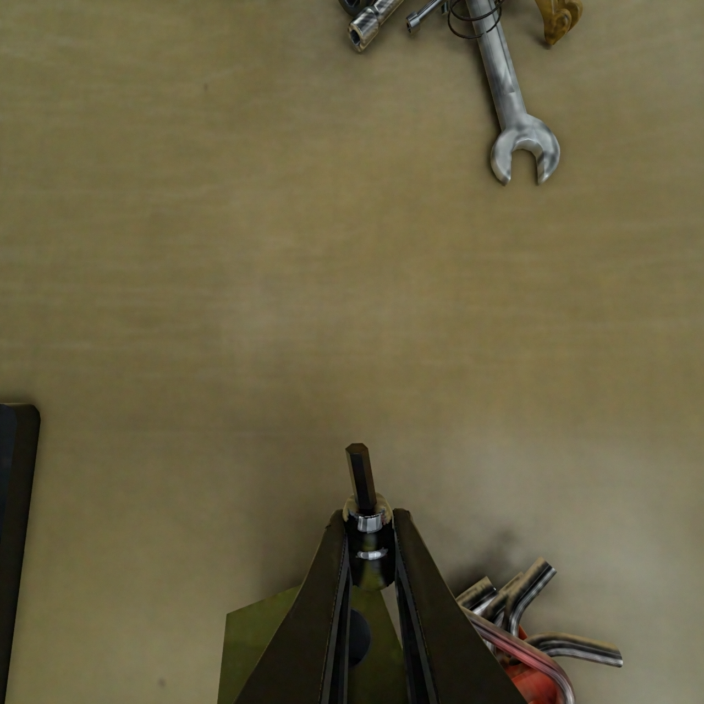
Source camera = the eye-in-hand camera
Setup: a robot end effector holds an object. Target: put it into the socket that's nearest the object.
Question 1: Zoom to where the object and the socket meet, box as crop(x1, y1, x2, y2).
crop(170, 344, 530, 704)
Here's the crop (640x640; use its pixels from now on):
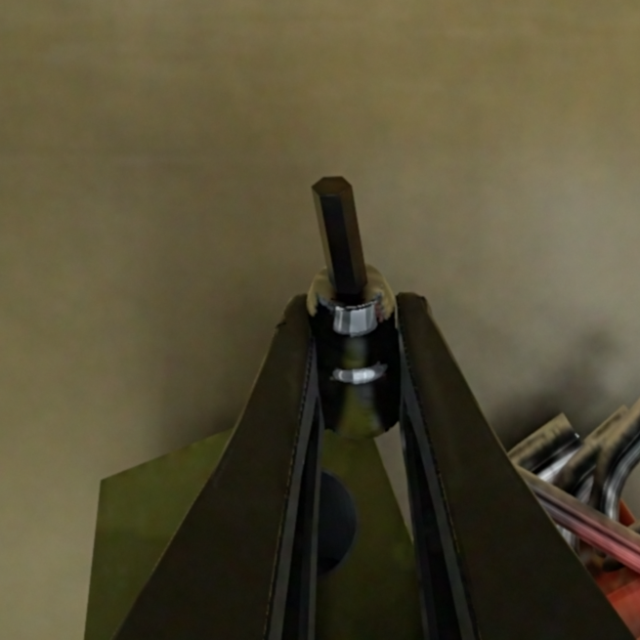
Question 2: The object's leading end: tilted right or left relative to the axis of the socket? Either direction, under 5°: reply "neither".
neither
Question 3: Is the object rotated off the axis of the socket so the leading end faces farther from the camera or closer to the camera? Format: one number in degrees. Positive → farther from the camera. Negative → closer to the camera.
-1
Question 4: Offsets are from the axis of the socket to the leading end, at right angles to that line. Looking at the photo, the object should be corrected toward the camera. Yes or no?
Yes
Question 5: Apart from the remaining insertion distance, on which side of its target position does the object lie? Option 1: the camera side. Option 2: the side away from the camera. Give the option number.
2
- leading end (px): (358, 398)
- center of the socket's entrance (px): (306, 517)
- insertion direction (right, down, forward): [0.12, 0.95, 0.30]
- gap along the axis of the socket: 18 mm
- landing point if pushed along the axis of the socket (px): (367, 467)
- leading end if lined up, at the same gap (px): (292, 446)
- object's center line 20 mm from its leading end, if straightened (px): (346, 310)
